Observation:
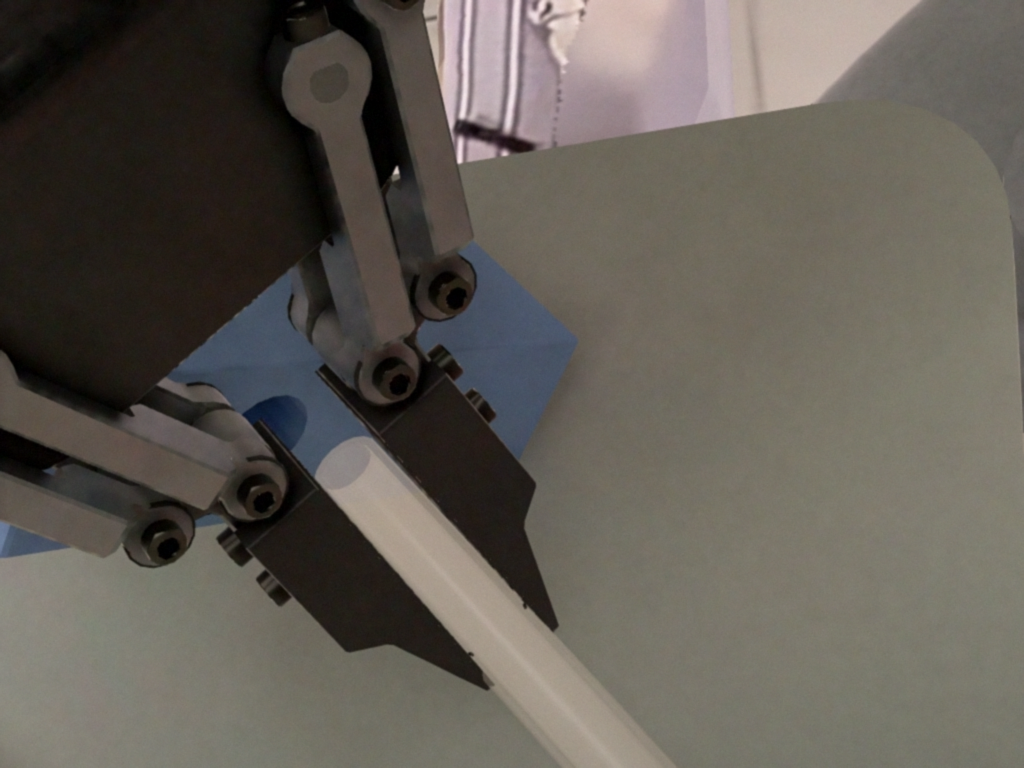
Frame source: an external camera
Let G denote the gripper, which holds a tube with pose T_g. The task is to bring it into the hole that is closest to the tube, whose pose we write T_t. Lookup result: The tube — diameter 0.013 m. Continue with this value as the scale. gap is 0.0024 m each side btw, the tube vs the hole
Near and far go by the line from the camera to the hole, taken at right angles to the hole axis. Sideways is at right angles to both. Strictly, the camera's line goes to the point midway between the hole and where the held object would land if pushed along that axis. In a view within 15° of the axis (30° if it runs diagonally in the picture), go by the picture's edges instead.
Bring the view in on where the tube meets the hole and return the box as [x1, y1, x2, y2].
[100, 250, 580, 730]
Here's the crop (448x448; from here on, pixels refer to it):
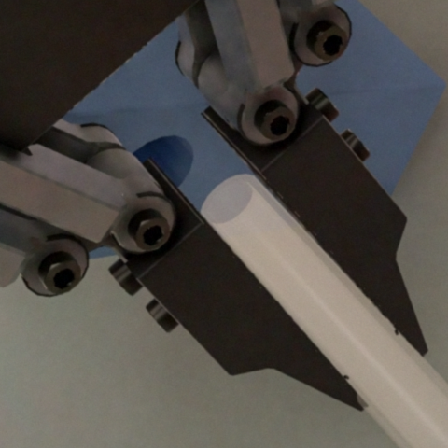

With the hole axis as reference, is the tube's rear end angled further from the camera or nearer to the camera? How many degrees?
1° nearer

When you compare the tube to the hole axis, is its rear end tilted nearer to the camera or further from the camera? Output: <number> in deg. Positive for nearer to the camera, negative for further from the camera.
1

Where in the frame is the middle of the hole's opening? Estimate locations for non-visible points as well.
[153, 173]

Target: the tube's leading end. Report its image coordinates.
[229, 202]

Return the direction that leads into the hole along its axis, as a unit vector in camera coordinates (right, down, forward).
[-0.60, -0.60, 0.53]

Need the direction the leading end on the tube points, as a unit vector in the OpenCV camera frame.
[-0.60, -0.59, 0.54]

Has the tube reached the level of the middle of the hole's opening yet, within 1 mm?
No

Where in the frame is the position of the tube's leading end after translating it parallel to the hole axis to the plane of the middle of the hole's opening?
[185, 152]

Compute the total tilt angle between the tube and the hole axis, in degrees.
1
